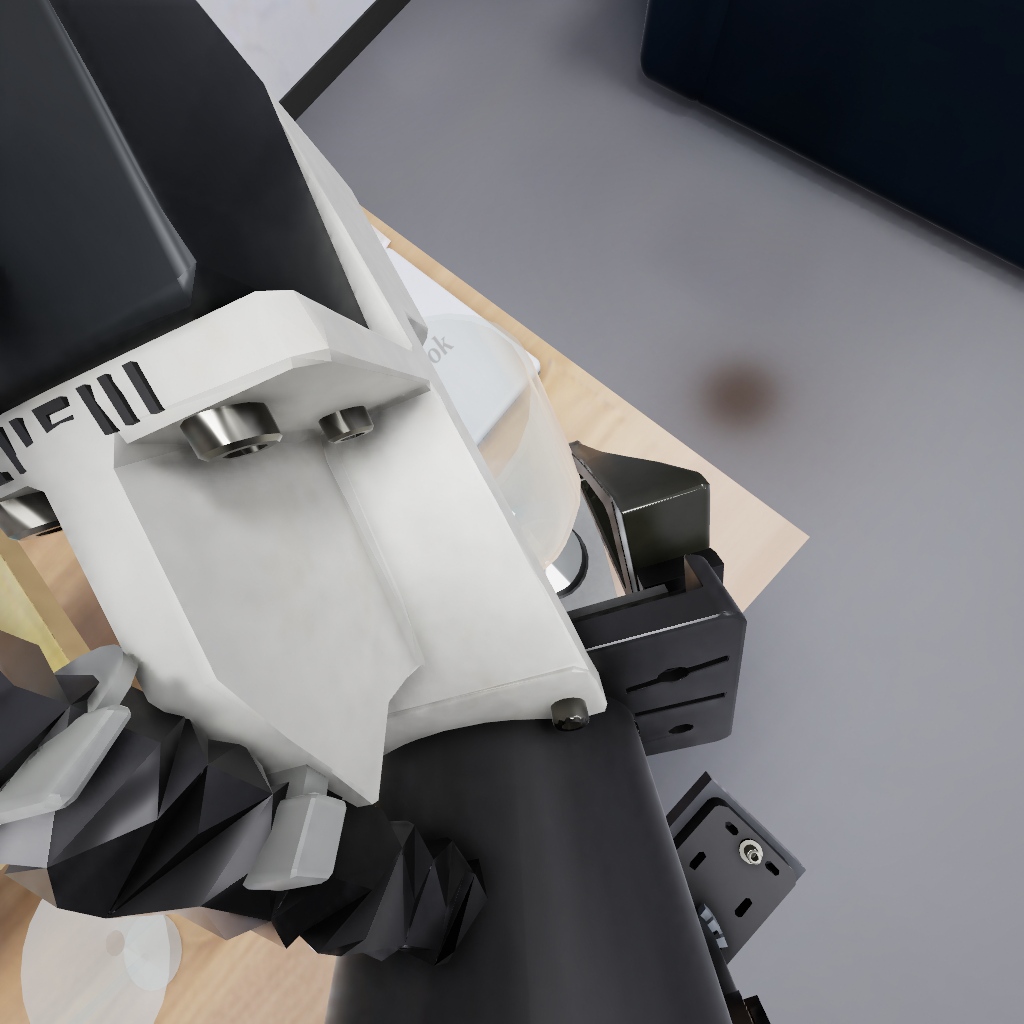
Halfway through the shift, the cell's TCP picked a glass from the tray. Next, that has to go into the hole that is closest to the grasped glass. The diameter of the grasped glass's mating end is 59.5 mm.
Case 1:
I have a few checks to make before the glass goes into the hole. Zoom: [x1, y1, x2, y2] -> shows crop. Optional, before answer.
[480, 460, 660, 640]
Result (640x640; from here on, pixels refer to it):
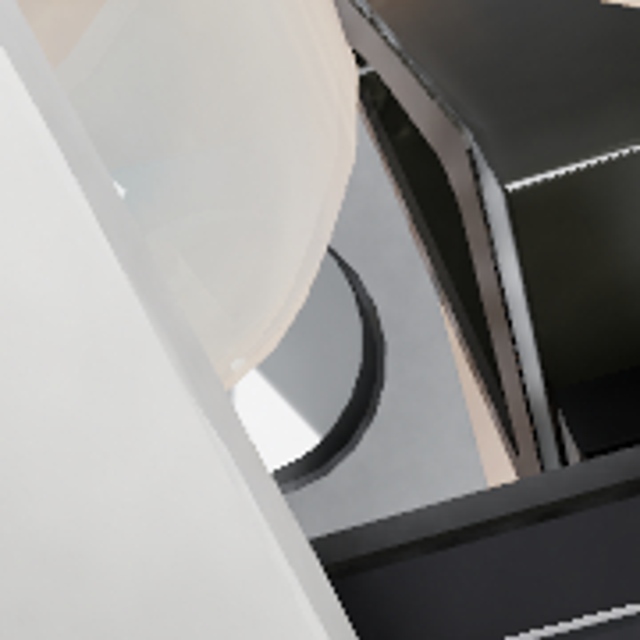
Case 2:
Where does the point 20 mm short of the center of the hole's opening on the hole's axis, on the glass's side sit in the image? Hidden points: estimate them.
(240, 354)
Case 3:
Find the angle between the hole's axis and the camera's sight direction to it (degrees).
2 deg
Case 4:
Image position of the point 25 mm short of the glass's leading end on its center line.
(203, 316)
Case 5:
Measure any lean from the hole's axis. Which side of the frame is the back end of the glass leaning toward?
Left
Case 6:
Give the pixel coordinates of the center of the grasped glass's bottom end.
(223, 339)
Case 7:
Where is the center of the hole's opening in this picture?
(243, 356)
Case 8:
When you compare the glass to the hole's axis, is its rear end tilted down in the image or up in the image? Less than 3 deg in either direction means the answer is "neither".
Up
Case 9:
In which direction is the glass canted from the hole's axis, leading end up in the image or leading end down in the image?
Down
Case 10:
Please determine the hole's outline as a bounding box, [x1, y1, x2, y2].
[105, 217, 385, 499]
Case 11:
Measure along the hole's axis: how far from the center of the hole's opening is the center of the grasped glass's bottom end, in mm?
Can't tell exactly from nearly end-on: probably 0 to 17 mm. A look from the side would settle it.
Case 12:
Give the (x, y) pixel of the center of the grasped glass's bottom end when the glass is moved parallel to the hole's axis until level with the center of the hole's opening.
(224, 340)
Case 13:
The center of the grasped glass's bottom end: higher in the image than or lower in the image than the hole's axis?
Higher
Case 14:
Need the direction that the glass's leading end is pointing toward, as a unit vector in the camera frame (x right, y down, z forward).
[0.24, 0.30, 0.92]
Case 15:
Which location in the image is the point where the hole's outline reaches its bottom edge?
(246, 500)
